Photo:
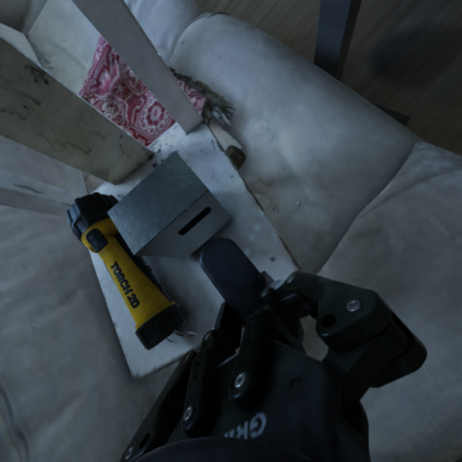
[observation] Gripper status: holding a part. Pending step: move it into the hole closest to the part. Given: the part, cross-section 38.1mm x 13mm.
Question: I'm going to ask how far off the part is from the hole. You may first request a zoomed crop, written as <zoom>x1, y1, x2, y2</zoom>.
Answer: <zoom>150, 180, 290, 320</zoom>
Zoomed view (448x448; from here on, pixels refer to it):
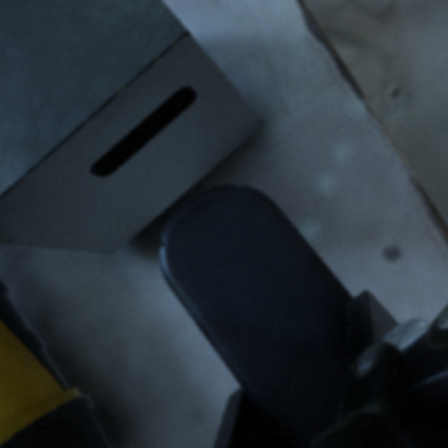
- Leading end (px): [190, 203]
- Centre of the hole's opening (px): [144, 133]
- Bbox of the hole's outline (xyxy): [84, 83, 200, 179]
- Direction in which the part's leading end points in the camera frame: [-0.61, -0.74, 0.26]
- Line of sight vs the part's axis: 73.7 degrees
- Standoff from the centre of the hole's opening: 25.0 mm
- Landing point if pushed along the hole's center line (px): [142, 141]
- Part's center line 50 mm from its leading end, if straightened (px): [299, 343]
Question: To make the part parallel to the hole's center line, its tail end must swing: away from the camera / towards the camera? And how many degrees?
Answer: Towards, 0.9 degrees
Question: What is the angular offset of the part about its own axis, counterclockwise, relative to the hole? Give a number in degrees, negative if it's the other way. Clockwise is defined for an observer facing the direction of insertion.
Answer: -9.1
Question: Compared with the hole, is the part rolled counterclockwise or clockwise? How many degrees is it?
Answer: Clockwise, 9.1 degrees
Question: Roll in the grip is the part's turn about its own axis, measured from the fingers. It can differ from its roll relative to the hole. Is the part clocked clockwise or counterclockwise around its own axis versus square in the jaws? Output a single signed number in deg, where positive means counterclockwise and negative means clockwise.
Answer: -18.1
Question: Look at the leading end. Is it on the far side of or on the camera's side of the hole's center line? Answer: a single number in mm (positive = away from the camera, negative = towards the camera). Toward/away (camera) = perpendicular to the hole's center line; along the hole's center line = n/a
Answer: 3.8
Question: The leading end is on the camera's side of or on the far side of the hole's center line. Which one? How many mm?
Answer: Far side, 3.8 mm
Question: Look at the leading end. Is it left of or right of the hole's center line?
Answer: Left
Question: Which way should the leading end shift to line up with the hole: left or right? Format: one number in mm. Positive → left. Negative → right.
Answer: -2.0
